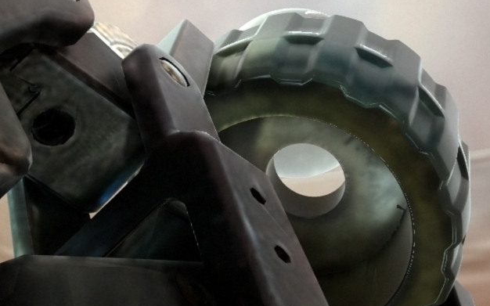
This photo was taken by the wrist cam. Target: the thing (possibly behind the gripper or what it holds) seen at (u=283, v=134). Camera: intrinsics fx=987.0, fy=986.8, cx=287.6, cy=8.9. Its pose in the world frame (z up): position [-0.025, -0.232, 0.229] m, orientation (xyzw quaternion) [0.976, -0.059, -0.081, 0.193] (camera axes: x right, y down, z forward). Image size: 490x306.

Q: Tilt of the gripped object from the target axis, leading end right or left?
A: right
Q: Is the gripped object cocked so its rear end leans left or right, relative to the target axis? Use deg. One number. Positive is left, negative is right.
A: 3
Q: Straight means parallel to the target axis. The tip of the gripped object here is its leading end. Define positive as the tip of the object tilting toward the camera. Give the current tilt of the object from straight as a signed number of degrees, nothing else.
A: -7
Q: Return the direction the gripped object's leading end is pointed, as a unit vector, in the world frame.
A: [0.01, -0.13, -0.99]
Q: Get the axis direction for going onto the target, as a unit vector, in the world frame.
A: [0.00, 0.00, -1.00]
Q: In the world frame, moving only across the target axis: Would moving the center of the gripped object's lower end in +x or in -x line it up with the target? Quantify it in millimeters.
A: 6.1 mm -x
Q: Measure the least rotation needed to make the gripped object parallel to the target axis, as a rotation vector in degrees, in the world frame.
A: [7, 0, 0]
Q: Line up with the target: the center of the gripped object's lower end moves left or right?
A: left
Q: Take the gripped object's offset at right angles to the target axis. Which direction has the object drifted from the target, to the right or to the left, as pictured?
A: It has drifted to the right.
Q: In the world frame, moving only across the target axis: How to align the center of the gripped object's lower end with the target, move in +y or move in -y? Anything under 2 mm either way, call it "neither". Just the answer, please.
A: +y
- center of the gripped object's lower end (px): (312, 159)
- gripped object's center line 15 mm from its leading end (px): (300, 193)
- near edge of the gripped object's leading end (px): (349, 15)
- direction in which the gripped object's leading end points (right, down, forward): [0.16, -0.26, 0.95]
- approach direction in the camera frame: [0.14, -0.39, 0.91]
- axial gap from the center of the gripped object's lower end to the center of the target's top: 5.8 mm
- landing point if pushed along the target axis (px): (315, 144)
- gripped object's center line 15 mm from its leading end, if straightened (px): (302, 202)
